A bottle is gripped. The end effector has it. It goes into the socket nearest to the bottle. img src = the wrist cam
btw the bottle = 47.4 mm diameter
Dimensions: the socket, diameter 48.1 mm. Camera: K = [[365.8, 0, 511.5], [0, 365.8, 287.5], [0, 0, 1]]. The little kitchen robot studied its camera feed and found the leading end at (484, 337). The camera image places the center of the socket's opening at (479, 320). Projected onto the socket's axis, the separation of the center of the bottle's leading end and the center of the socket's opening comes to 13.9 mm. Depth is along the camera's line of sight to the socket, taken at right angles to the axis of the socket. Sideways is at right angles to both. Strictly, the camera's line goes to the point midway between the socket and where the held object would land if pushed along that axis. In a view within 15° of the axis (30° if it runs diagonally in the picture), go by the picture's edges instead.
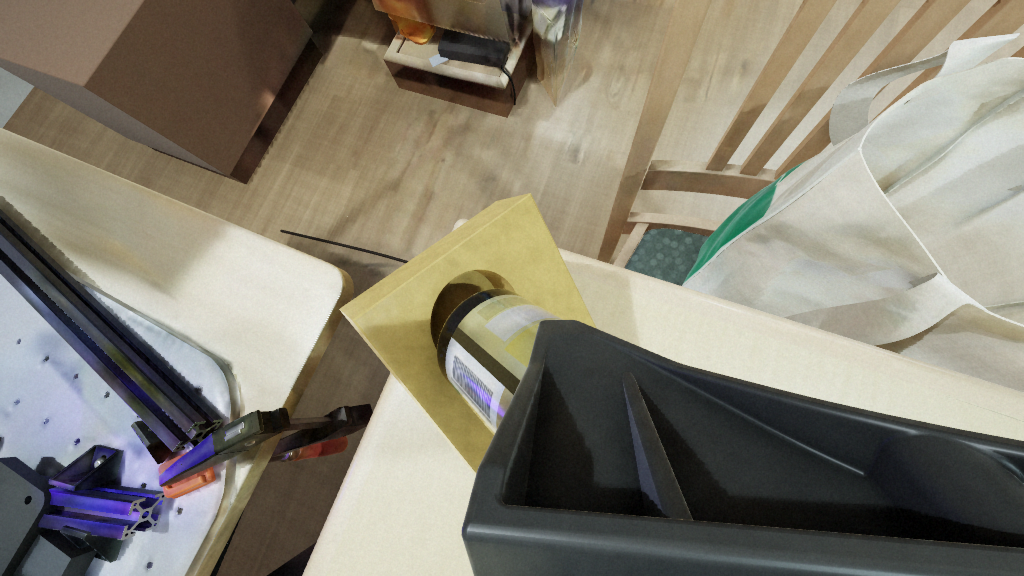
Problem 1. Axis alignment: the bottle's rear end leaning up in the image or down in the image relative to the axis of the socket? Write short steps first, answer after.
Leading end at (484, 337)
20 mm back along its center line: (510, 358)
If it were straight, that would be at (509, 347)
The difference has a component of 10.1 px down in the image
At about 2.58 px/mm, that's 10.1 / 2.58 = 3.9 mm
Its rear end leans asin(3.9 / 20) = 11° that way, so its leading end points up in the image
Answer: Down
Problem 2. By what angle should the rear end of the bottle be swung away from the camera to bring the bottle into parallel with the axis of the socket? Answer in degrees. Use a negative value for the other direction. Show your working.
Leading end at (484, 337)
20 mm back along its center line: (510, 358)
If it were straight, that would be at (509, 347)
The difference has a component of 5.8 px away from the camera
At about 2.07 px/mm, that's 5.8 / 2.07 = 2.8 mm
Its rear end leans asin(2.8 / 20) = 8° that way, so its leading end points toward the camera
Answer: -8
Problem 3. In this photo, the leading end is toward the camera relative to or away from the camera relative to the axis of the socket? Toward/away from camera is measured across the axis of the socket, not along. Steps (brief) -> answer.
Leading end at (484, 337), socket at (479, 320)
Gap along the axis ≈ 13.9 mm
Pushed straight in, it lands at (470, 331)
Its miss has a component of 4.2 px toward the camera
Scale that way ≈ 1.86 px/mm
Offset = 4.2 / 1.86 = 2.3 mm
Answer: Toward
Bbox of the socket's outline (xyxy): [430, 269, 521, 370]
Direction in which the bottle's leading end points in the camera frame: [-0.57, -0.31, 0.76]
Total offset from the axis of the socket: 6.9 mm
